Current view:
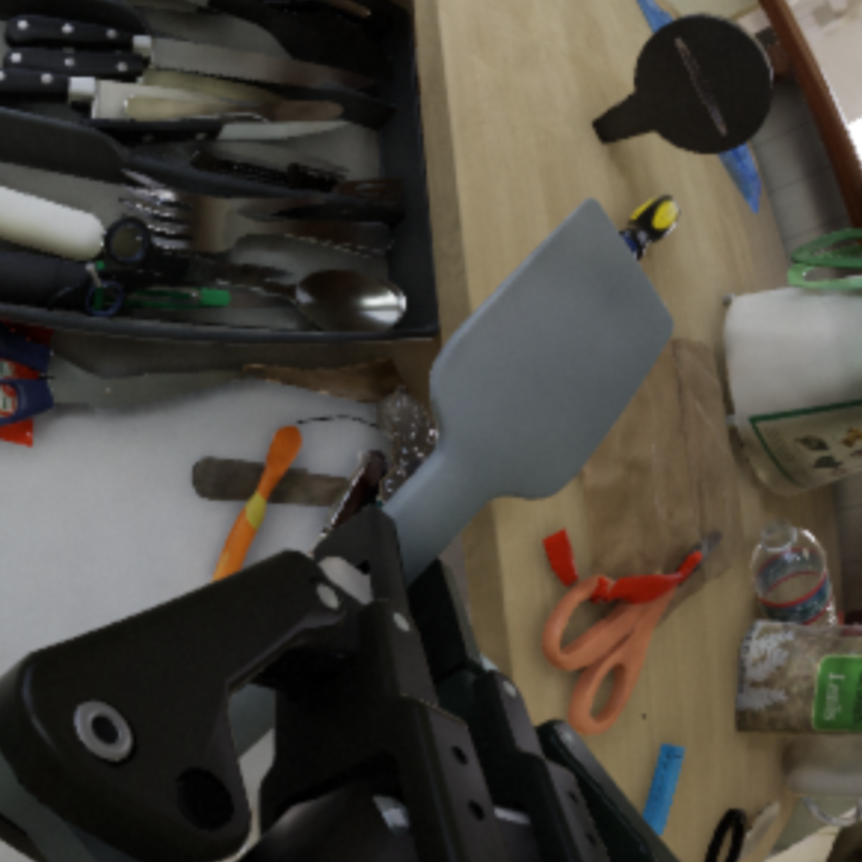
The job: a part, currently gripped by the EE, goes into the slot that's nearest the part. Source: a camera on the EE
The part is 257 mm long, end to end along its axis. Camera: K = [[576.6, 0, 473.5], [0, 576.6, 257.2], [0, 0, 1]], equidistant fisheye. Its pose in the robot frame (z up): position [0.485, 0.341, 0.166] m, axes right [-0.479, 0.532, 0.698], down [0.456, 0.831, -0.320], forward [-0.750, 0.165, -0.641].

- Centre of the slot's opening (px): [702, 86]
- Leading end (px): [638, 262]
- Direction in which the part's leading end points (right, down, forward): [0.64, -0.66, 0.39]
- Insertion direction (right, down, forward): [0.48, -0.46, 0.75]
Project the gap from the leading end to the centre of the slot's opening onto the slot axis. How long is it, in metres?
Unclear from nearly end-on: probably 0.2220 to 0.2620 m. A side view would settle it.
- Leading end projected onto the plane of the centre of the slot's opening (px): [720, 98]
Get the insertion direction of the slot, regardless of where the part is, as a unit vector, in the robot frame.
[-1.00, 0.00, 0.00]
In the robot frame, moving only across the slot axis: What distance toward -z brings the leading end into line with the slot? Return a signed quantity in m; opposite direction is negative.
0.0070
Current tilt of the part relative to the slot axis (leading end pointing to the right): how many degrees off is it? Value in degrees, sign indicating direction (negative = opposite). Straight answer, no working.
14
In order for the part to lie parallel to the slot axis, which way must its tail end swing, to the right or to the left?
Right
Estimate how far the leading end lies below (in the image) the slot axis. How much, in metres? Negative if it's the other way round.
0.0055
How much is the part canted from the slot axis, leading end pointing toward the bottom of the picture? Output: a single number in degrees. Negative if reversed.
-21
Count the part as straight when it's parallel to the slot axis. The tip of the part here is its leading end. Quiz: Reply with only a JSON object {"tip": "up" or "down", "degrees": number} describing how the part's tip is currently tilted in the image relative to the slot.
{"tip": "up", "degrees": 21}
